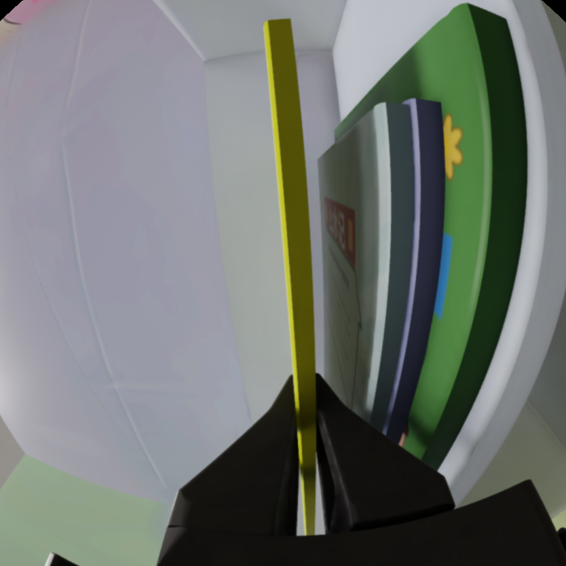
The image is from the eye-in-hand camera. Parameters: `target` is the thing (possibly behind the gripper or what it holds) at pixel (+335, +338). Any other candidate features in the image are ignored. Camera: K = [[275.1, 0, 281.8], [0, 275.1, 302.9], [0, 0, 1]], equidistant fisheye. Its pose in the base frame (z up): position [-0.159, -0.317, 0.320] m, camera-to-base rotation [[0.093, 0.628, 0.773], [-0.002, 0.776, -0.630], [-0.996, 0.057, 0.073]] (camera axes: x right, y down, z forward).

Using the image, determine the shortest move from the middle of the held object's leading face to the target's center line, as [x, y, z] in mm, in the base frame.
[-1.4, 12.6, 0.0]
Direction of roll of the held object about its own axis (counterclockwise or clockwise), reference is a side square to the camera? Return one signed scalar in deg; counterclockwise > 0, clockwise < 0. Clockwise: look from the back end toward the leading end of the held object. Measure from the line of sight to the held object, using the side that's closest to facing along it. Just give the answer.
-28
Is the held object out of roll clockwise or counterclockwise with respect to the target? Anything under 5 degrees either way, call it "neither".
neither
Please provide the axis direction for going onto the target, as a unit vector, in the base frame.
[0.00, 0.00, -1.00]
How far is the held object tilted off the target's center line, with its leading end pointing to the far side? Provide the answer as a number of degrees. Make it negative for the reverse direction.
+1
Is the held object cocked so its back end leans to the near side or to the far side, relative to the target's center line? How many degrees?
1 degree to the near side
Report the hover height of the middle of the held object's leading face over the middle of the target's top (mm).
15.3
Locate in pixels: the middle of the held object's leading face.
(305, 321)
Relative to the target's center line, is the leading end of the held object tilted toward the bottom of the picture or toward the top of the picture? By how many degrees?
0 degrees
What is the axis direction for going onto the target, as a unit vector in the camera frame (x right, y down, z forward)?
[1.00, -0.06, -0.07]
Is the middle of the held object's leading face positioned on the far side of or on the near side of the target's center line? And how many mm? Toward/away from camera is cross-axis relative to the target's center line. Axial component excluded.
Hard to tell from this view: probably between 0.0 mm and 19.0 mm to the far side. A closer look or another angle would help.
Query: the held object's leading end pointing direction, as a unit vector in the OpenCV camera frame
[1.00, -0.06, -0.06]
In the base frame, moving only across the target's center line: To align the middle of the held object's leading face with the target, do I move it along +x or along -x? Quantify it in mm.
1.4 mm -x
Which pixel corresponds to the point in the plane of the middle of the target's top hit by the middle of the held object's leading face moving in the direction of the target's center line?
(332, 320)
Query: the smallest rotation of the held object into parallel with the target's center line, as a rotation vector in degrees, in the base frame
[1, 0, 0]
